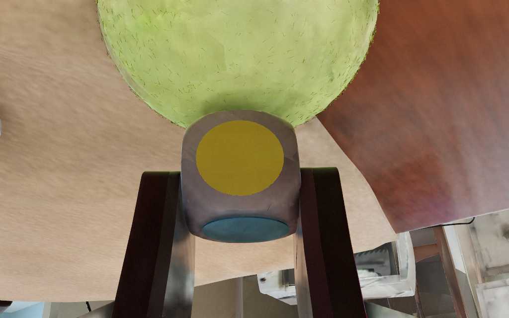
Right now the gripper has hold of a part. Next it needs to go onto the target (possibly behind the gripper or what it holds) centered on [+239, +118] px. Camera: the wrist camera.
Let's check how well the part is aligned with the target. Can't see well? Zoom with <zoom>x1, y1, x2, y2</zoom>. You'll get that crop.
<zoom>150, 0, 390, 240</zoom>
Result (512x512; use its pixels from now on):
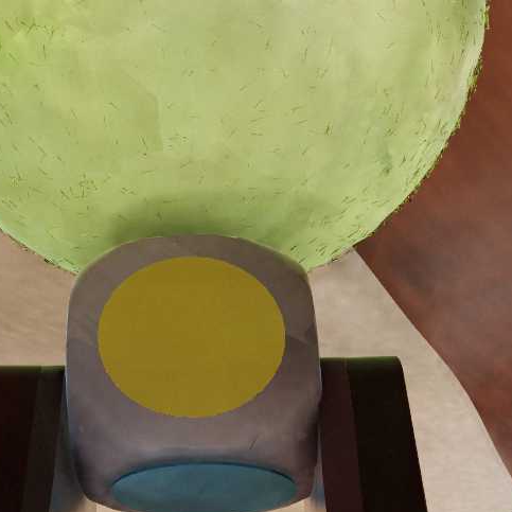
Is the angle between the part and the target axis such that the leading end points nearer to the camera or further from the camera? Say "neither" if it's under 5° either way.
neither
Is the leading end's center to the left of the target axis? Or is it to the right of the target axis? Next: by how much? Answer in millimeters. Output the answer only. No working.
0.2 mm right
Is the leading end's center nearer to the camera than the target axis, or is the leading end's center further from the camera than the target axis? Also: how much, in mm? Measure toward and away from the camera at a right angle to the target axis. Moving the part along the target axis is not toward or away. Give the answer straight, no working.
3.7 mm nearer
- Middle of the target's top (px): (190, 253)
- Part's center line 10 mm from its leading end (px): (194, 386)
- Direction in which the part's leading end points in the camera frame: [-0.03, -0.89, 0.45]
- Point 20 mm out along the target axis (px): (193, 446)
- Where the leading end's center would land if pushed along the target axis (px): (192, 232)
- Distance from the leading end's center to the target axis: 3.7 mm
